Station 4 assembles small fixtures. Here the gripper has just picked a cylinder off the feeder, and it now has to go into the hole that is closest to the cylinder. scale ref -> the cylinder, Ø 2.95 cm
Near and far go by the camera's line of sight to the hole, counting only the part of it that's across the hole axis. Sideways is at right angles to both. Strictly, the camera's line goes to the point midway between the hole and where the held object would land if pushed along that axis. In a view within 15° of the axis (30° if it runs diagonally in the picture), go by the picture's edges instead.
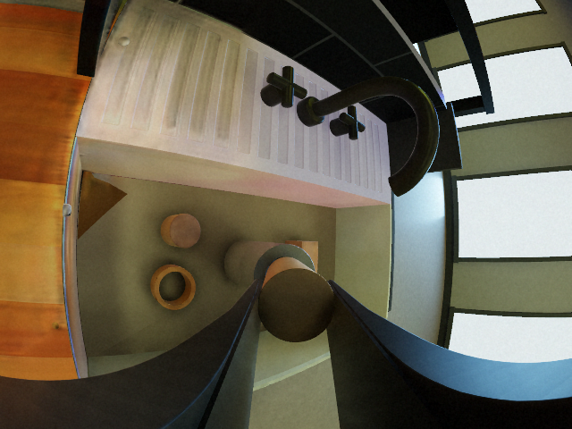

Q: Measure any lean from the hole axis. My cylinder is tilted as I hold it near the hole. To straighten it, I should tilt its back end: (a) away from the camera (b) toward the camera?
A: a
